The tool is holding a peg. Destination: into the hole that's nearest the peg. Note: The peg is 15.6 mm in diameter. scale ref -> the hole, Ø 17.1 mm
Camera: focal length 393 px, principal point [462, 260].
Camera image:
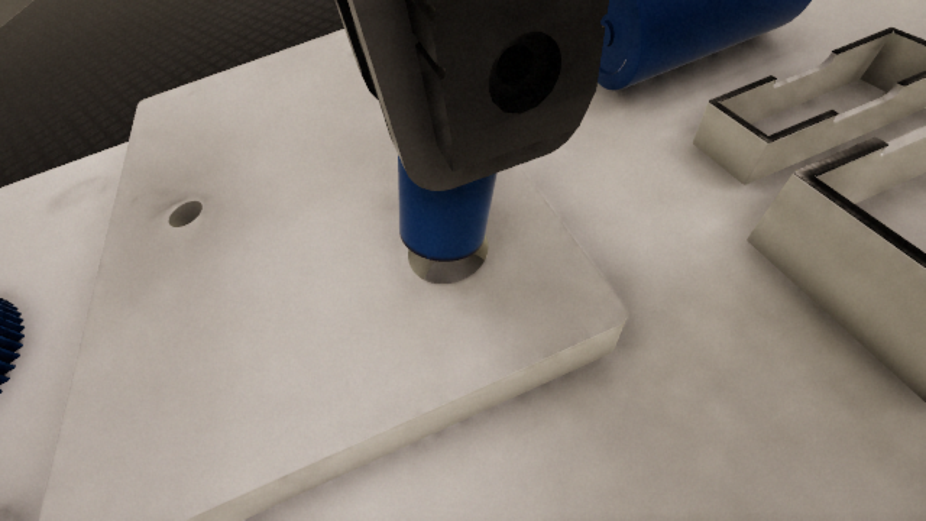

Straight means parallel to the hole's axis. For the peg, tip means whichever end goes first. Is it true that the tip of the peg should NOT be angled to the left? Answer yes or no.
yes

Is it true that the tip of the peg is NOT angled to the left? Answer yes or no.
no

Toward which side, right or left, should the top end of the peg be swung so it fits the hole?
left

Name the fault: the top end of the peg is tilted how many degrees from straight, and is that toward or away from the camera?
5 degrees away from the camera

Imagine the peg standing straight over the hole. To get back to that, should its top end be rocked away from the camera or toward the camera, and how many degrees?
Toward the camera, 5 degrees.

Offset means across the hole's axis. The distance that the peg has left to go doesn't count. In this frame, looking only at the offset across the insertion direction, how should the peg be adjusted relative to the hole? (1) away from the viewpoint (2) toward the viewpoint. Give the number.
1

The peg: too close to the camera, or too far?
Too close
